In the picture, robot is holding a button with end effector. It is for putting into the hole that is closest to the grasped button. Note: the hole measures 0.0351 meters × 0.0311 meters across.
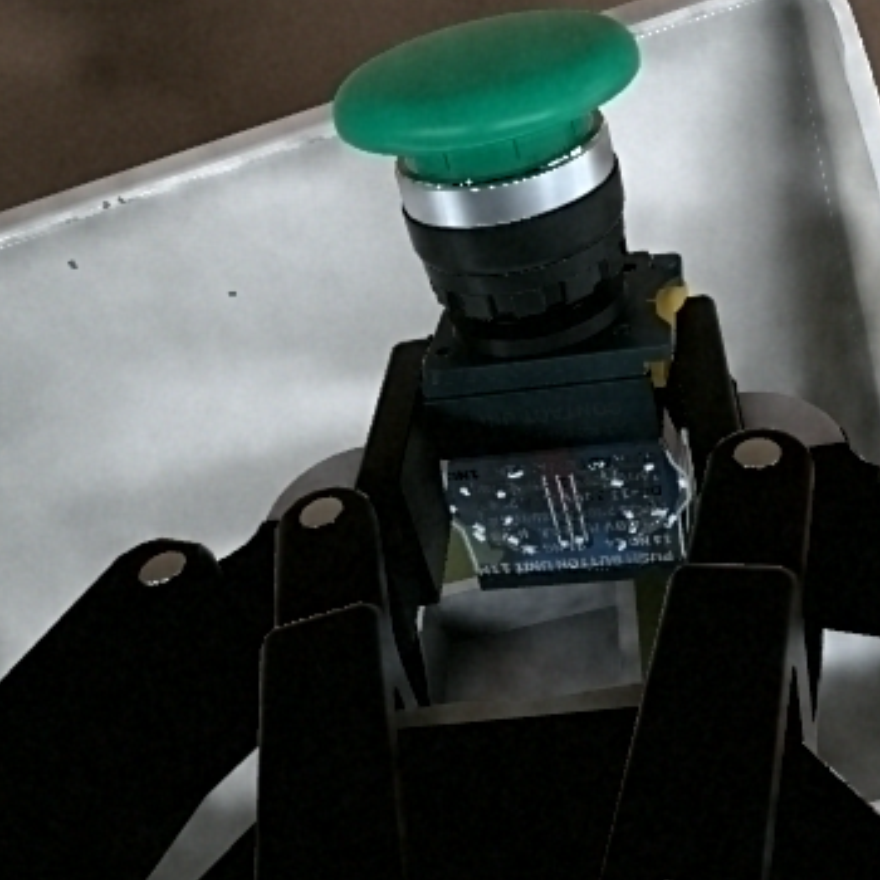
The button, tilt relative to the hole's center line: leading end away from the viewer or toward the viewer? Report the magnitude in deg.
0.7° toward
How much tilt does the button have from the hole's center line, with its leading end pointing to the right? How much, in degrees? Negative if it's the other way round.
-8.3
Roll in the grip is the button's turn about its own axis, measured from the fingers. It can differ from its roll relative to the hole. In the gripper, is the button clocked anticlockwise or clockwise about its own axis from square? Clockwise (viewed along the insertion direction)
Clockwise
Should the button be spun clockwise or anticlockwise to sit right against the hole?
anticlockwise
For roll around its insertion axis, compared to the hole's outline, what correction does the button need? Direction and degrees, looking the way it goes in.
Counterclockwise 5.5°
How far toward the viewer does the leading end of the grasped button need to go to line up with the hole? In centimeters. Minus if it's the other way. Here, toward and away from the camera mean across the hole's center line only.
0.57
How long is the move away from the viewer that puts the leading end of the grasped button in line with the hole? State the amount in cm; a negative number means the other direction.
-0.57
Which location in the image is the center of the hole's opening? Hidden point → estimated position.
[515, 647]
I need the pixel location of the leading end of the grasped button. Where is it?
[590, 521]
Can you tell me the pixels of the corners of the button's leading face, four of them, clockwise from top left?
[508, 474], [689, 457], [688, 577], [481, 592]
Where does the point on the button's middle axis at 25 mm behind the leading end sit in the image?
[560, 395]
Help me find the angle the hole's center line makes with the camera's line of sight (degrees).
45.1
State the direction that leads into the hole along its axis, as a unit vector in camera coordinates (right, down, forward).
[0.33, 0.77, 0.54]
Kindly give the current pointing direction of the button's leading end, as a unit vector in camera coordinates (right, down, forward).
[0.20, 0.83, 0.51]
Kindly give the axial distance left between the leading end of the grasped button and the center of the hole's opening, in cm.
1.18
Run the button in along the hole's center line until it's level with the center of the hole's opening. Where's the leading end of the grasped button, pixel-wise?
[612, 570]
